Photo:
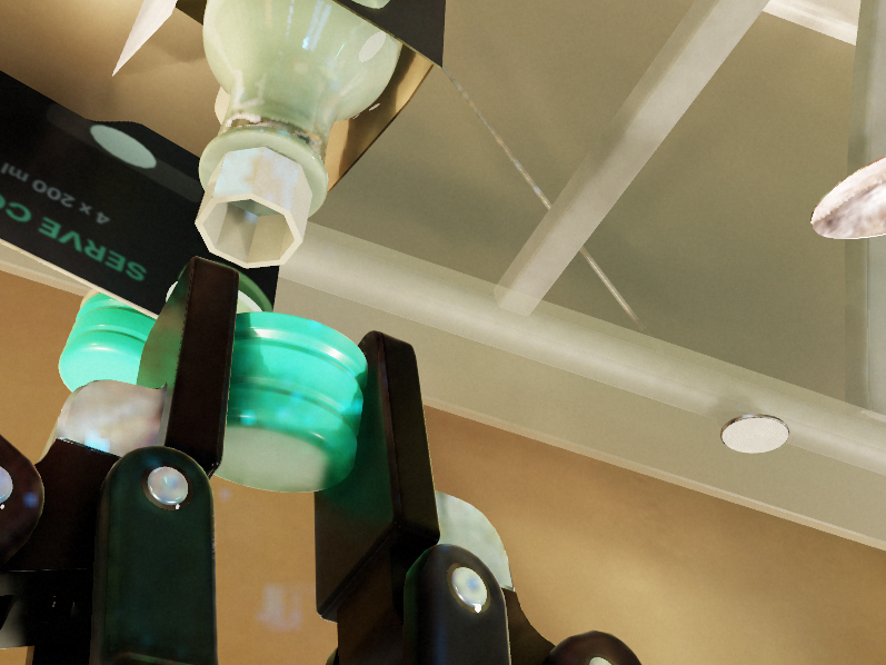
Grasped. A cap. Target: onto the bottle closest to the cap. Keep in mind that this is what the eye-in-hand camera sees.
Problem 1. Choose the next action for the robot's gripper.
Tilt the cap's rear end 9° towards the camera, pivoting on its leading end. Move the cap 10.7 mm left and 14.3 mm away from the camera. Then push it straight on.
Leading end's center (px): (284, 354)
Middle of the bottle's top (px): (248, 232)
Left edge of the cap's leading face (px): (201, 336)
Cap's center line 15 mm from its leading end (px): (265, 449)
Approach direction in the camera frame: [0.13, -0.65, 0.75]
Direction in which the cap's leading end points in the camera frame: [0.15, -0.76, 0.63]
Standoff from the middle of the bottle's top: 36.2 mm
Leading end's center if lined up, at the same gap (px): (205, 391)
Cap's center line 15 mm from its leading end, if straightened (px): (266, 441)
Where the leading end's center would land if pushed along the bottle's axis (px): (317, 192)
